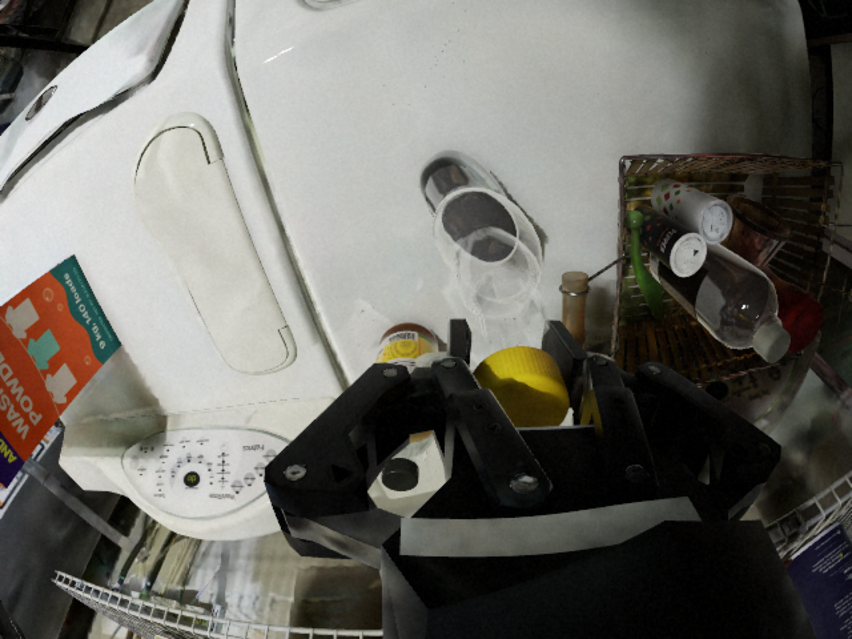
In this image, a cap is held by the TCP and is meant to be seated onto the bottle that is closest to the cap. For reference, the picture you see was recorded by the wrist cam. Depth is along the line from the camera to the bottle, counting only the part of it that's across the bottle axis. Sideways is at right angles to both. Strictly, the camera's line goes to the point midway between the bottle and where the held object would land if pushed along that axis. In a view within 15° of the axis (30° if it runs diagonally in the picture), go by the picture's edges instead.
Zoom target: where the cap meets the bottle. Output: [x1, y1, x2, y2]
[420, 260, 600, 440]
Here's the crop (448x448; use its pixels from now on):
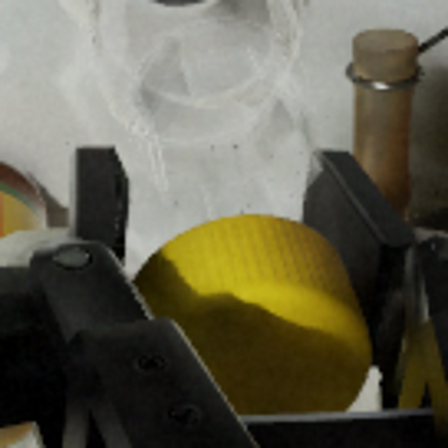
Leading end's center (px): (236, 307)
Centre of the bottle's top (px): (238, 160)
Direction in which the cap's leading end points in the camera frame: [0.01, -0.51, 0.86]
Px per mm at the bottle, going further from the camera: 5.1
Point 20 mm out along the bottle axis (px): (265, 233)
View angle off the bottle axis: 34.2 degrees
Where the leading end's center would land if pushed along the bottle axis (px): (214, 228)
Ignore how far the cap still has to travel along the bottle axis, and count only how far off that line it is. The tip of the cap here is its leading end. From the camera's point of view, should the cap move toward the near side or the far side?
Toward the near side.
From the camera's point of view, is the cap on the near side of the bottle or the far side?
The far side.
